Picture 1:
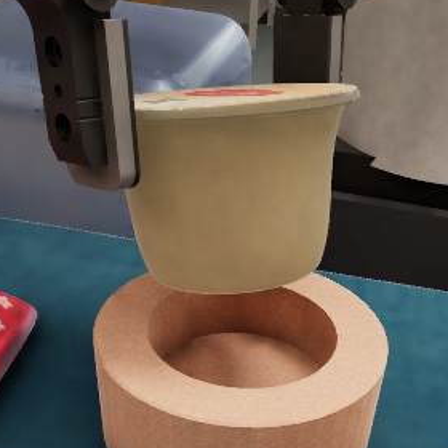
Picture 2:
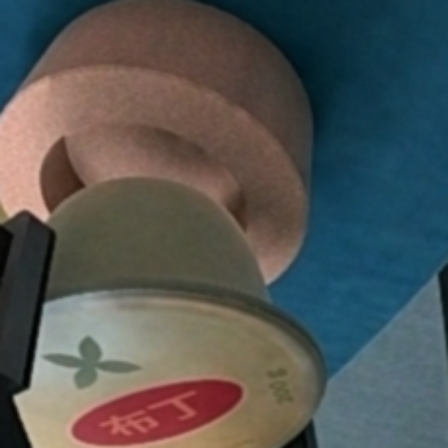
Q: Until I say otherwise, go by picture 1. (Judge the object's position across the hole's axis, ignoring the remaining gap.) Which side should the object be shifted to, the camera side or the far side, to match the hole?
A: The camera side, 5 mm.

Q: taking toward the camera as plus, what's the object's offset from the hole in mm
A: -5 mm

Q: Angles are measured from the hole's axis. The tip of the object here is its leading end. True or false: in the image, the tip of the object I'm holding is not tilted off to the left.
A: True

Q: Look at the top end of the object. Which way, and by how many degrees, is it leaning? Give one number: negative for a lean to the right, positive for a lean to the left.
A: +7°

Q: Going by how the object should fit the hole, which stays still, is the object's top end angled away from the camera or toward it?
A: The top end is angled 14 degrees away from the camera.

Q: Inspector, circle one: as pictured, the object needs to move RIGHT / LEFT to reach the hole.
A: Right
